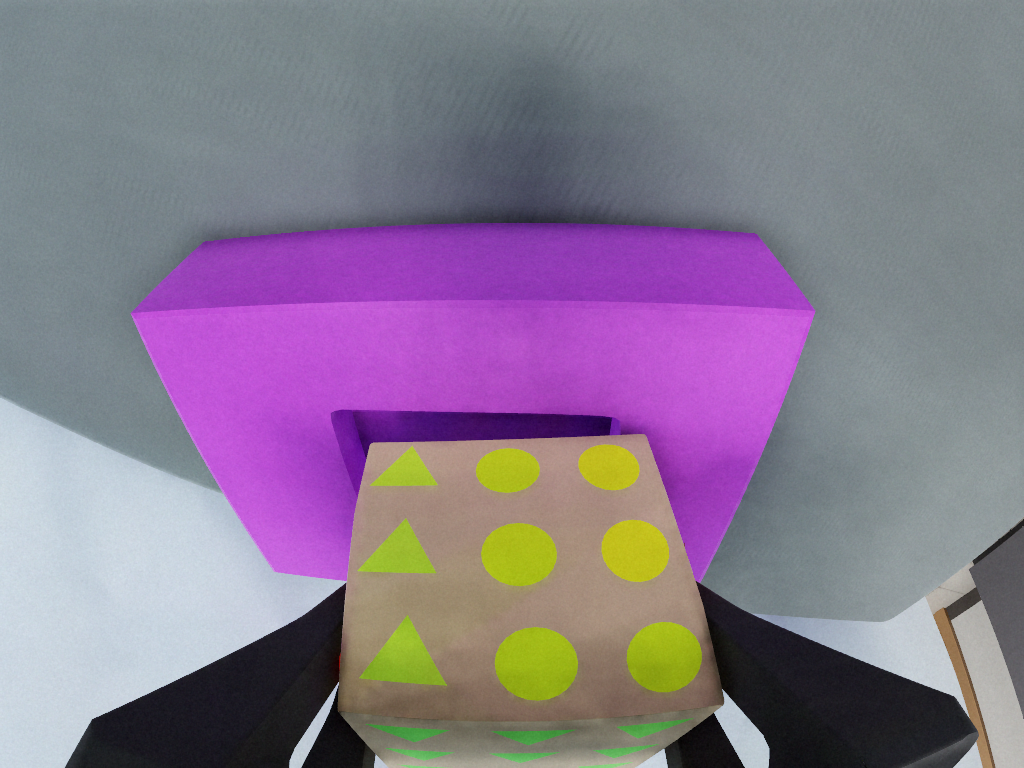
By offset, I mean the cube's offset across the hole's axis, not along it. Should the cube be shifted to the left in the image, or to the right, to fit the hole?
It should be shifted to the left.

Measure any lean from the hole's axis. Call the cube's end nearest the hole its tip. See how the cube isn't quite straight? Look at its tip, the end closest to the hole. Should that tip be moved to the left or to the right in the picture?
Right

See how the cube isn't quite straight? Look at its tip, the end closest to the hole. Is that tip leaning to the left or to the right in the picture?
Left

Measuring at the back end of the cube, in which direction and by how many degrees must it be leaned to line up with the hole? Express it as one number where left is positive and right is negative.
+3°
